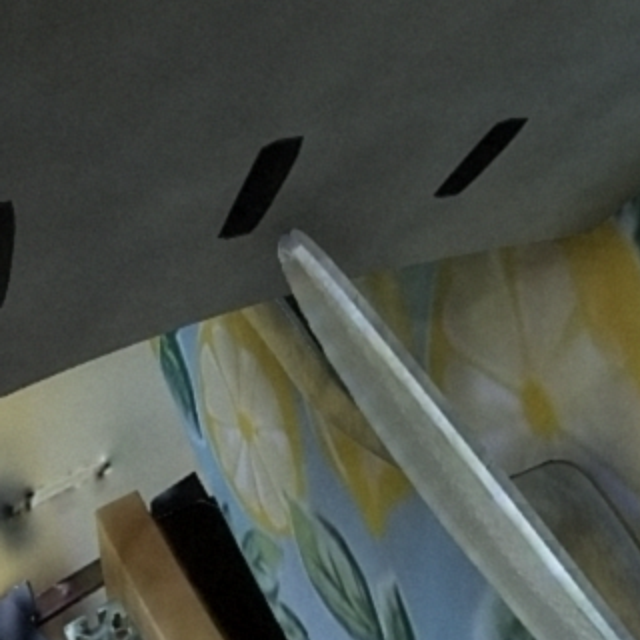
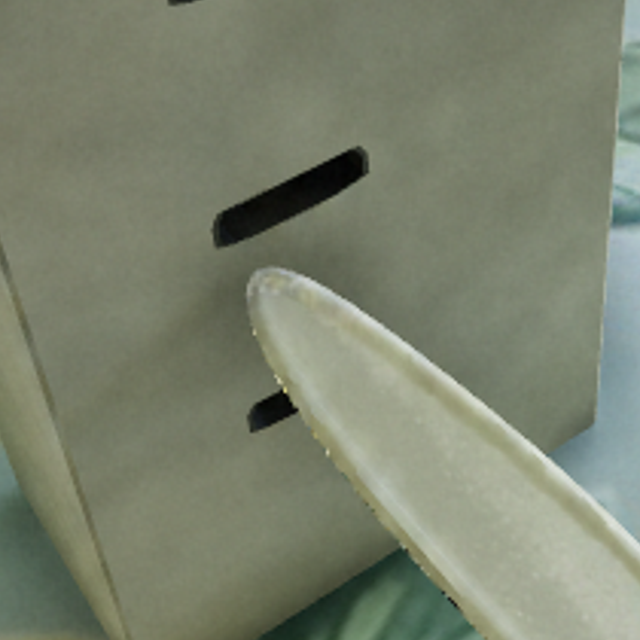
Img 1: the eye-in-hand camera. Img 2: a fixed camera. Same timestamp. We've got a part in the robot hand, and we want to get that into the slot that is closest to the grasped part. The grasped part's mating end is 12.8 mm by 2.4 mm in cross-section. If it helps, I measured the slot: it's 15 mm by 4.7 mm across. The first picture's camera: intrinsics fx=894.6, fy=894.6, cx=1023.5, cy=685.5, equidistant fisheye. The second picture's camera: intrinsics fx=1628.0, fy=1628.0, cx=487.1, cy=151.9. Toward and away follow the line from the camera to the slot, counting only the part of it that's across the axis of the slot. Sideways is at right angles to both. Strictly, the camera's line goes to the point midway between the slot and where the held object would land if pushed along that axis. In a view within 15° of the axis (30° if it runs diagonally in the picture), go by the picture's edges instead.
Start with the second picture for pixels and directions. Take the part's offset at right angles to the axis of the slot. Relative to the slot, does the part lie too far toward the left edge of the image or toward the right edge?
It lies too far toward the left edge.
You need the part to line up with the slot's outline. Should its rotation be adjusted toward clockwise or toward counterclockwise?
It should be adjusted toward clockwise.
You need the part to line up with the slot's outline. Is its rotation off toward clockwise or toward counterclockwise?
It's off toward counterclockwise.
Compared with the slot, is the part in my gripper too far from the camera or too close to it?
It's too far from the camera.
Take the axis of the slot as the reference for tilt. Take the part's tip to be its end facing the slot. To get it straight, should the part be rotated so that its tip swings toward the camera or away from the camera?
Away from the camera
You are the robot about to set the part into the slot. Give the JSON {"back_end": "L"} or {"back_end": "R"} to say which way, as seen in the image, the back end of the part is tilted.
{"back_end": "R"}
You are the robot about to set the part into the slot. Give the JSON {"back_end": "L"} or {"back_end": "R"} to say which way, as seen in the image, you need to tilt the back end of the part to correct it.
{"back_end": "L"}
